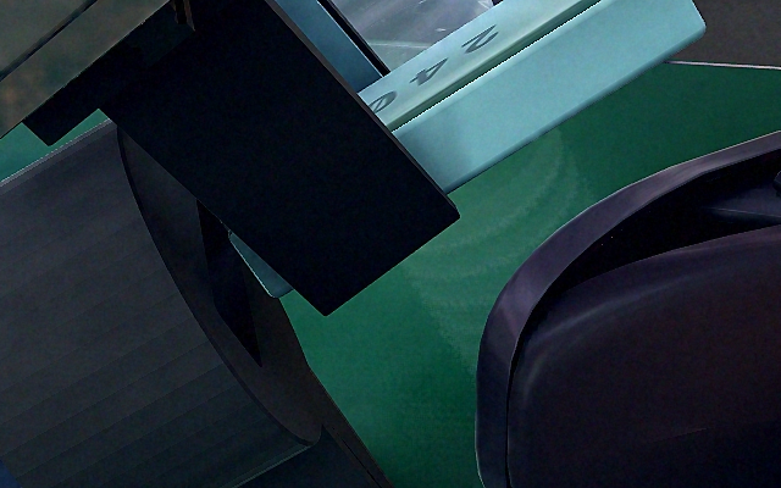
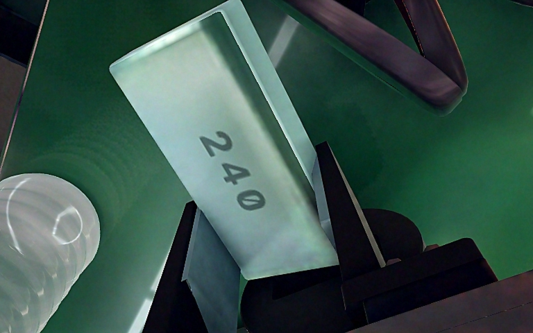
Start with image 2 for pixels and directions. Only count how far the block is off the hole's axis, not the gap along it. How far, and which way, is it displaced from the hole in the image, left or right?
6.4 mm left
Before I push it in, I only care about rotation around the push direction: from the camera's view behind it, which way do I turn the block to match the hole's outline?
Counterclockwise
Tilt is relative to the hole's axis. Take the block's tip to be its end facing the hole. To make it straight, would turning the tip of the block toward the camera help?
Yes
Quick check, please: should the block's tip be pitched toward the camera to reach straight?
Yes
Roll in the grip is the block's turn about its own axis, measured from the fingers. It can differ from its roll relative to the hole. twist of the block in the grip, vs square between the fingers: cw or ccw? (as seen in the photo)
cw
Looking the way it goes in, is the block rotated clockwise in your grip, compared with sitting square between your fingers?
Yes
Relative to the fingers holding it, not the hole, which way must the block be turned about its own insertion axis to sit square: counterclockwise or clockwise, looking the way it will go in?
Counterclockwise
